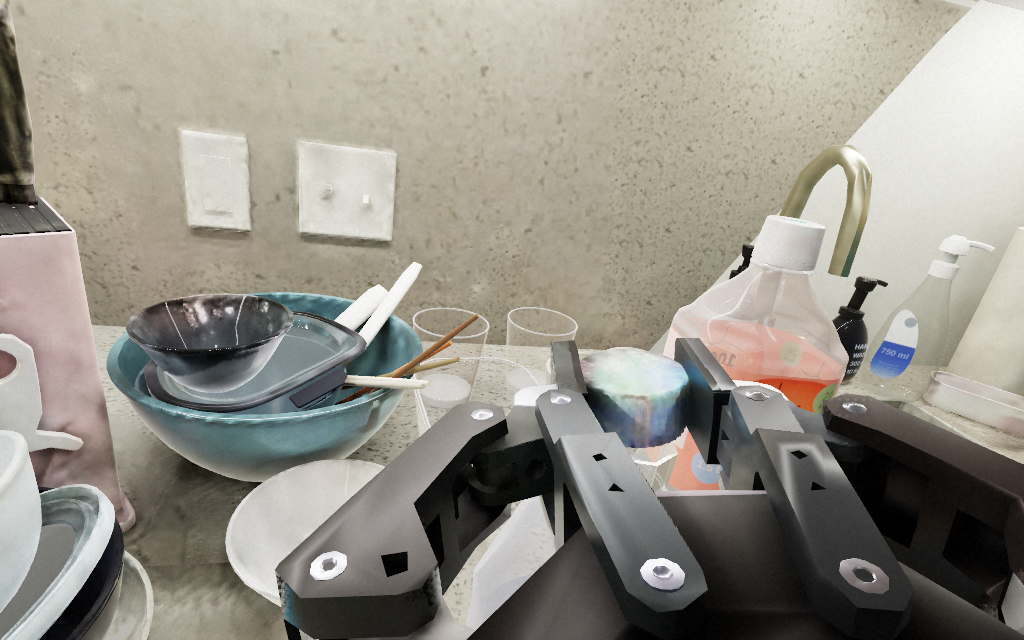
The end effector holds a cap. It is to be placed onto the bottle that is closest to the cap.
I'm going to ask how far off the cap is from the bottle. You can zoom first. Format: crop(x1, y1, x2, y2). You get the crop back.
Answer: crop(530, 310, 710, 490)
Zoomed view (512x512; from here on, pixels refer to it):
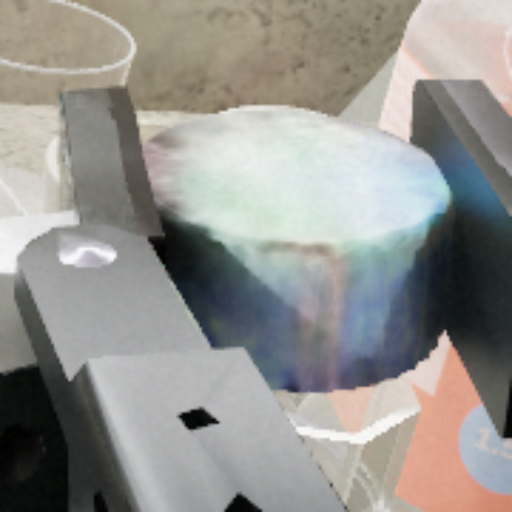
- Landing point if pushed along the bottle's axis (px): (268, 347)
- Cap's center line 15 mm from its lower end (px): (287, 179)
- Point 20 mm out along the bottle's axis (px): (332, 196)
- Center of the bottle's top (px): (288, 360)
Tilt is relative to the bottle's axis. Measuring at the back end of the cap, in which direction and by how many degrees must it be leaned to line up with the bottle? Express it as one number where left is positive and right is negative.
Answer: -10°
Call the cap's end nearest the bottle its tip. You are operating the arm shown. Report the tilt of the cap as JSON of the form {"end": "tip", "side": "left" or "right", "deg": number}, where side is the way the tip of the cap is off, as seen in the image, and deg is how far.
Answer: {"end": "tip", "side": "right", "deg": 10}
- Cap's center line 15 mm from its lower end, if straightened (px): (312, 182)
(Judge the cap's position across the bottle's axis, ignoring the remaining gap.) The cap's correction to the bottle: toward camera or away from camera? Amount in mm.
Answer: Toward camera, 1.4 mm.
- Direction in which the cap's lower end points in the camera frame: [0.02, 0.94, 0.35]
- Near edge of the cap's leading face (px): (256, 391)
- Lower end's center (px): (279, 305)
